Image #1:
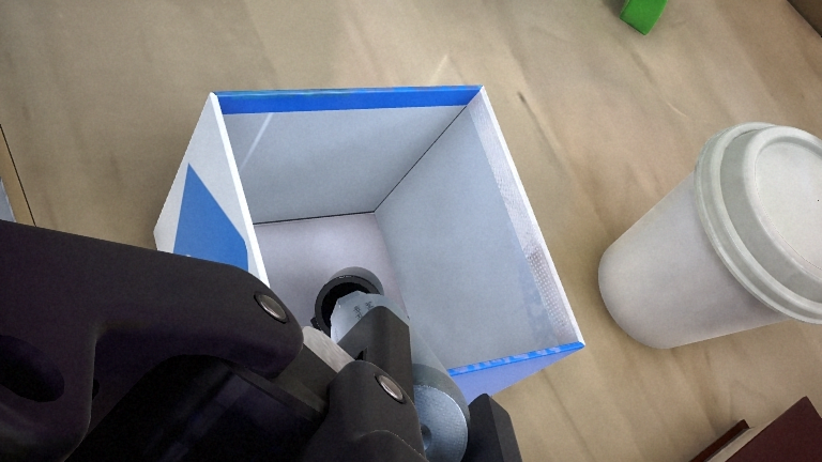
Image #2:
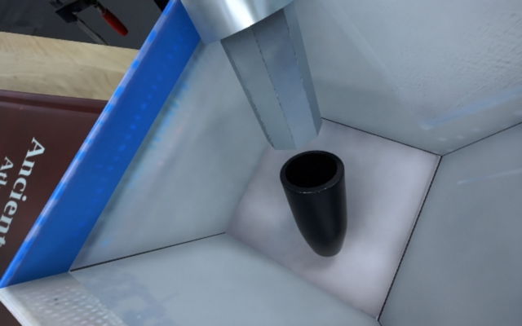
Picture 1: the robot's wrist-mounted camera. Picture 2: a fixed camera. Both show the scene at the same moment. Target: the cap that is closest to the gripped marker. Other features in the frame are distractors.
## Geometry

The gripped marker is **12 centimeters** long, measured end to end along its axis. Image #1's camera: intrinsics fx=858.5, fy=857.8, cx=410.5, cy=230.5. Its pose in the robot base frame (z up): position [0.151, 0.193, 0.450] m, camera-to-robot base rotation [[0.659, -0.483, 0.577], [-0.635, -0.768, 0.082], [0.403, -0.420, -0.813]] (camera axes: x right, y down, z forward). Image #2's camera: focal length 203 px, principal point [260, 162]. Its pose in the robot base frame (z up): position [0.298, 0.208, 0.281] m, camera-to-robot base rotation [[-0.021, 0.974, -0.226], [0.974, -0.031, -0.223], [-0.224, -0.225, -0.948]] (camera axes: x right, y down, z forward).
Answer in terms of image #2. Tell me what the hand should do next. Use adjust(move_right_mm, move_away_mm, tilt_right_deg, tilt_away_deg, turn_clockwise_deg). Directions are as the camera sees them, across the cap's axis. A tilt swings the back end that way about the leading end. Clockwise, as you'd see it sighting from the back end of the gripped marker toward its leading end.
adjust(2.4, 2.8, 5, 4, 0)
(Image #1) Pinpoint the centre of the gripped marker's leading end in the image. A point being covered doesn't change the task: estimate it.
[357, 317]
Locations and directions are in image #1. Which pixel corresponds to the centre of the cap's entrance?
[349, 309]
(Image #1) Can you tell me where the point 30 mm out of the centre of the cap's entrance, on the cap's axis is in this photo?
[342, 326]
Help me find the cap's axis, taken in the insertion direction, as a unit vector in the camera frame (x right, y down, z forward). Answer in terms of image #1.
[-0.01, -0.06, 1.00]
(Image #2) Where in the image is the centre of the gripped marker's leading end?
[293, 131]
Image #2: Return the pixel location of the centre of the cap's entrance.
[310, 169]
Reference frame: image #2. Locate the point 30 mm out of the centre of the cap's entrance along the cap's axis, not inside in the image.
[292, 84]
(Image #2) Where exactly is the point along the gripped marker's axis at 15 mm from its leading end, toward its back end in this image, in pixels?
[276, 83]
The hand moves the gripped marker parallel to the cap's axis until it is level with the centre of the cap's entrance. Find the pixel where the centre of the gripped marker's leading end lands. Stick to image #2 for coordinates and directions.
[304, 175]
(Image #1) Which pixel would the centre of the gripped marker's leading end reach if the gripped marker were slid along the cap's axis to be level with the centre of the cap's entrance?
[360, 308]
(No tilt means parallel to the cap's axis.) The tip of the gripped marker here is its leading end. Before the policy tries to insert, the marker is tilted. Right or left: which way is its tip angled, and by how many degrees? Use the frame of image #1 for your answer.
Left, 7 degrees
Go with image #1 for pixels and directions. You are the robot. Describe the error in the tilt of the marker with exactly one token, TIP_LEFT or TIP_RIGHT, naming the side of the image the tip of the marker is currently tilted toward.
TIP_LEFT
